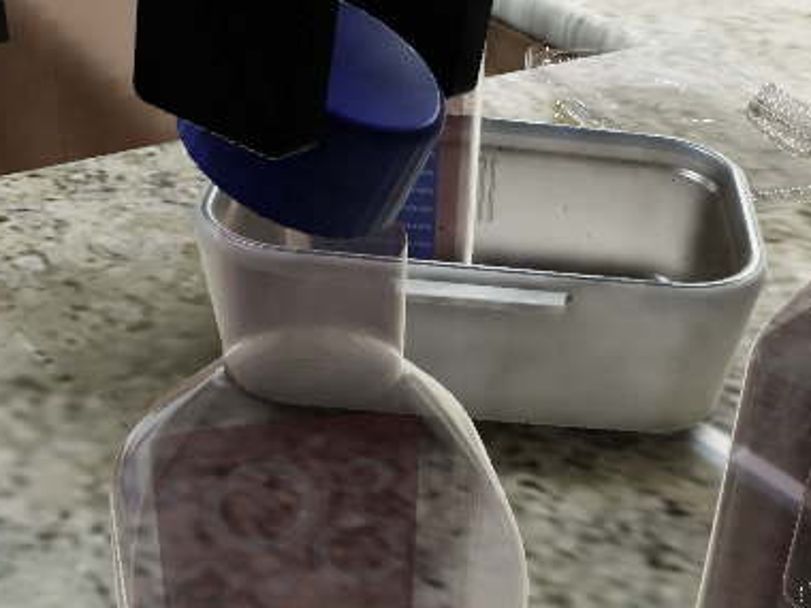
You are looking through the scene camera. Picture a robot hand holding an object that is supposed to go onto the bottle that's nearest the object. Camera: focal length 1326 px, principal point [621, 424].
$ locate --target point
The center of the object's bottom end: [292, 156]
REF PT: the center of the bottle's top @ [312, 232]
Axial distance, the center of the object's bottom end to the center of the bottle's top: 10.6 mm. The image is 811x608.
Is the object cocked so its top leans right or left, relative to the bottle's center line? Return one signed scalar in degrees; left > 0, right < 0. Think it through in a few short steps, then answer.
Leading end at [292, 156]
10 mm back along its center line: [322, 97]
If it were straight, that would be at [291, 83]
The difference has a component of 30.7 px right
At about 8.02 px/mm, that's 30.7 / 8.02 = 3.8 mm
Its top leans asin(3.8 / 10) = 22° that way, so its leading end points left
Answer: -22

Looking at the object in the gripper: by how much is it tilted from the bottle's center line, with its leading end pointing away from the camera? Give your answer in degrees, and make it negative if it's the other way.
11

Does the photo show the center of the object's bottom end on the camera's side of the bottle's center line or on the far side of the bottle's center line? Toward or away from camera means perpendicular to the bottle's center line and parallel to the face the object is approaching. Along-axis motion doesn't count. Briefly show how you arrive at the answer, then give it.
Leading end at [292, 156], bottle at [312, 232]
Gap along the axis ≈ 10.6 mm
Pushed straight on, it lands at [294, 228]
Its miss has a component of 3.9 px away from the camera
Scale that way ≈ 3.39 px/mm
Offset = 3.9 / 3.39 = 1.2 mm
Answer: Far side

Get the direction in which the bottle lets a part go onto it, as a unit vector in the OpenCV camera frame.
[-0.12, 0.82, 0.57]

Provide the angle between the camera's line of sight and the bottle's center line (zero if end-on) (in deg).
63

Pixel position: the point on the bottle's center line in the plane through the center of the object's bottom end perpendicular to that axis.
[312, 160]
